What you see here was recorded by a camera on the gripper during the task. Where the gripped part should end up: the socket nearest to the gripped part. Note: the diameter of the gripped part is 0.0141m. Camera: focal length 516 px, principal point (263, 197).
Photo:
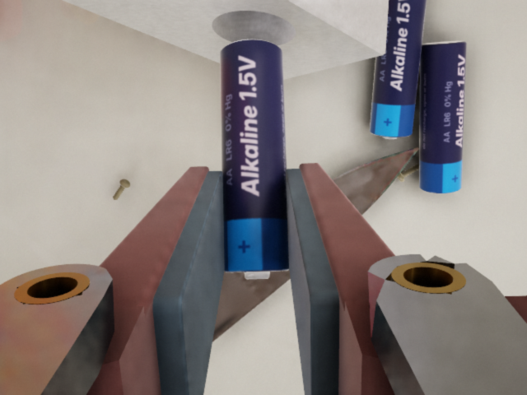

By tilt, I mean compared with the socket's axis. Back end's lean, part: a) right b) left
a
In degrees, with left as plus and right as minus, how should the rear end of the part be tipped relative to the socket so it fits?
+6.3°
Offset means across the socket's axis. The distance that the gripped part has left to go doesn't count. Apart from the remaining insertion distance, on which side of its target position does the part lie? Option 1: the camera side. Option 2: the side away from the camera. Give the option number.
2
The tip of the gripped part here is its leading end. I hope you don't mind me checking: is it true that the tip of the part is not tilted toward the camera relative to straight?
Yes
